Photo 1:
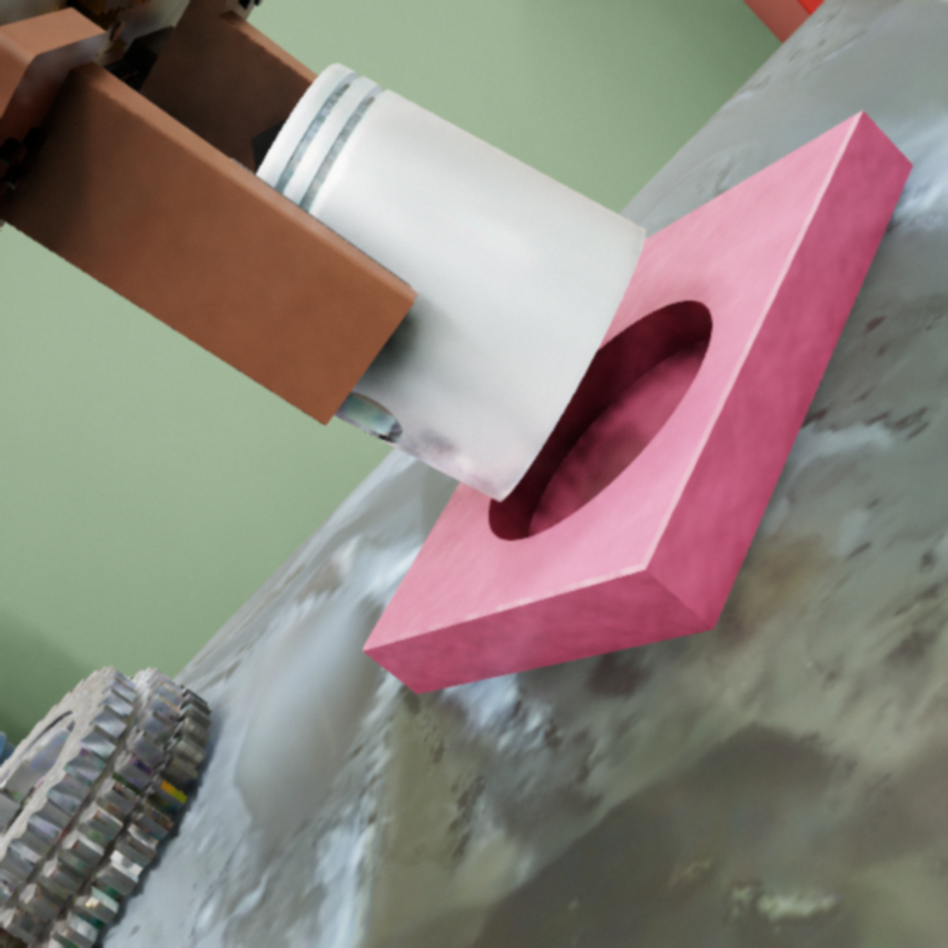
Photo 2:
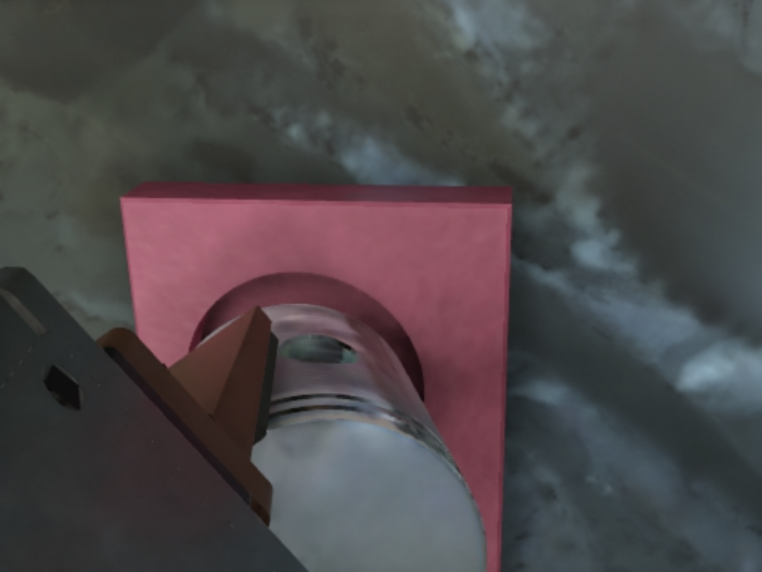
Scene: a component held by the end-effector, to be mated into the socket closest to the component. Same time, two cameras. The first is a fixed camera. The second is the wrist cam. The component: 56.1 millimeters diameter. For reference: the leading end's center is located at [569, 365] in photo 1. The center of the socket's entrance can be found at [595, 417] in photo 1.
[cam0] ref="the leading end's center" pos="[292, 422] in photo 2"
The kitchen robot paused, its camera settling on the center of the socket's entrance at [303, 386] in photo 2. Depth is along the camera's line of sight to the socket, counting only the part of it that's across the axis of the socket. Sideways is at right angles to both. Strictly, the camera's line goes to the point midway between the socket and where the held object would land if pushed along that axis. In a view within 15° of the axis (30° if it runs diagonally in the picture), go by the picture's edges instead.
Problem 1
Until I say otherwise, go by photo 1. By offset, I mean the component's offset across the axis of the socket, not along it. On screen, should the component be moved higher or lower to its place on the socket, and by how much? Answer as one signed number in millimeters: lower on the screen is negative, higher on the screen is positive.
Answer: -3.8 mm
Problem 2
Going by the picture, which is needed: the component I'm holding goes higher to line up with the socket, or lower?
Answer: lower
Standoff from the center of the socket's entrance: 9.8 mm
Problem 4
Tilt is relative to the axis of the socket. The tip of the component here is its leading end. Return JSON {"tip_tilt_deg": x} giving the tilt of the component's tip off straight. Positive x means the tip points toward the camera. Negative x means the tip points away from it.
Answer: {"tip_tilt_deg": 11.2}
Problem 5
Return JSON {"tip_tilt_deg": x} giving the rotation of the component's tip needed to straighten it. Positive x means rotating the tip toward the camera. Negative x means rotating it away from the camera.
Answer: {"tip_tilt_deg": -11.2}
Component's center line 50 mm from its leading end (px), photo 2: [314, 539]
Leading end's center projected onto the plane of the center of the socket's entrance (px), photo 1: [606, 400]
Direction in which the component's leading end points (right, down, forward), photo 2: [-0.17, -0.27, 0.95]
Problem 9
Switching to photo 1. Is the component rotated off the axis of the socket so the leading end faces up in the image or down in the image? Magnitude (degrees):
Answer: Up, 14.2°
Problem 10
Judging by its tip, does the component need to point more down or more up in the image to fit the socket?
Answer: down
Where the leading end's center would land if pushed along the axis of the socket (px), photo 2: [301, 402]
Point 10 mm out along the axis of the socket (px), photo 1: [556, 383]
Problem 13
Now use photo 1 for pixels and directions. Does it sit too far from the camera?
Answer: Yes.
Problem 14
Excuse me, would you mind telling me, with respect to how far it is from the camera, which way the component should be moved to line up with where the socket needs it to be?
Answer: Nearer the camera
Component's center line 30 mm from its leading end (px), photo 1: [424, 288]
